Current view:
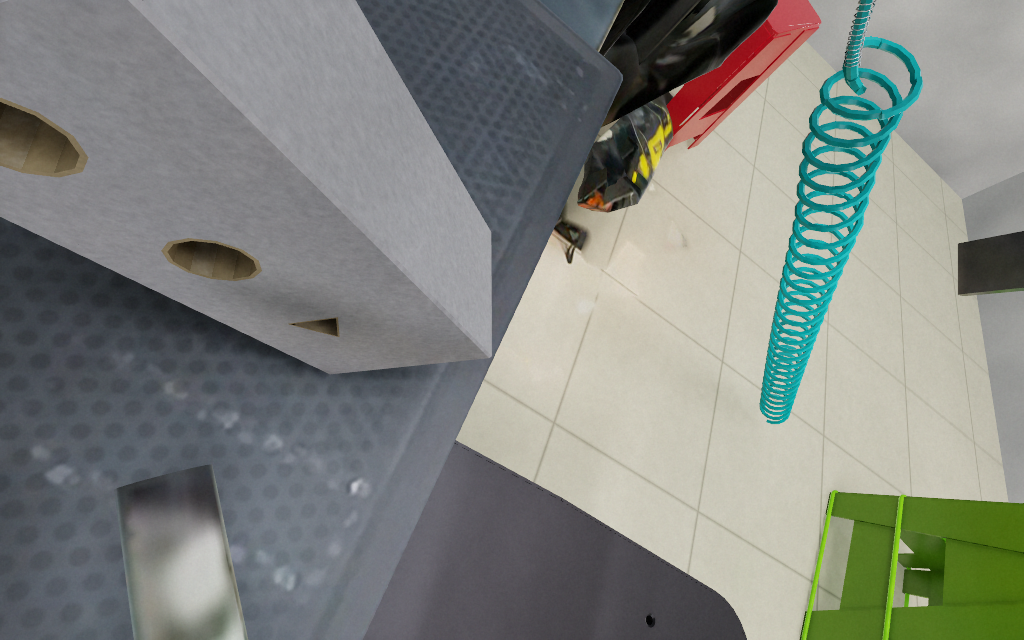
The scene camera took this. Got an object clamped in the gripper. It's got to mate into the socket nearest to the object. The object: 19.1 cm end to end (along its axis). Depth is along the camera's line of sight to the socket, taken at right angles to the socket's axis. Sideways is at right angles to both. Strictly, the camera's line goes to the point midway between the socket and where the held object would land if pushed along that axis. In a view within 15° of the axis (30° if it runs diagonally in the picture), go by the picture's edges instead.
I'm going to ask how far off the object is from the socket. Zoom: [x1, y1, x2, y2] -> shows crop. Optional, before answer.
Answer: [0, 30, 540, 570]
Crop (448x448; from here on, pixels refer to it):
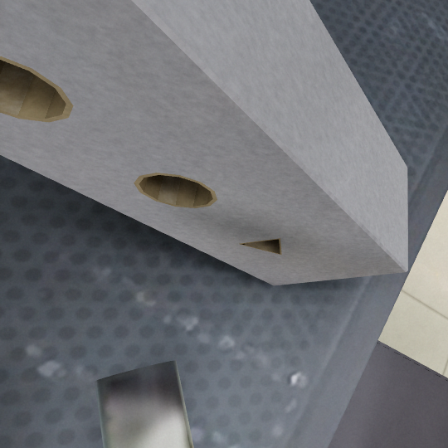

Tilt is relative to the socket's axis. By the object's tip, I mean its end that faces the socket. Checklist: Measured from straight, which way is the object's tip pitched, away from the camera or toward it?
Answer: The tip is pitched 3° toward the camera.

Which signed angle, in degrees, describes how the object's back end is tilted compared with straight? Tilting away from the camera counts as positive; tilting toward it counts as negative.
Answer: +3°

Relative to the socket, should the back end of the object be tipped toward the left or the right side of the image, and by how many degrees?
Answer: Toward the left side, 18 degrees

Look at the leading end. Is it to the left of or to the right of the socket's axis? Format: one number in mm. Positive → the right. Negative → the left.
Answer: -0.3

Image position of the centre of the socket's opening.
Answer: (177, 191)

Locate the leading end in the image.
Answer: (137, 369)

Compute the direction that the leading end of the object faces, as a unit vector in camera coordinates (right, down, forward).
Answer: [-0.26, -0.95, 0.17]

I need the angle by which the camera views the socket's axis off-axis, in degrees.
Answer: 65 deg

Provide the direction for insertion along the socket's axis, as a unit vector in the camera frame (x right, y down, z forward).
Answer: [-0.02, -0.93, 0.38]

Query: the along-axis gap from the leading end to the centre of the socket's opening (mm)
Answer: 32.0 mm

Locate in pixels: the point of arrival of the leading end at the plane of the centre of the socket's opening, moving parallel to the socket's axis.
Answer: (175, 191)
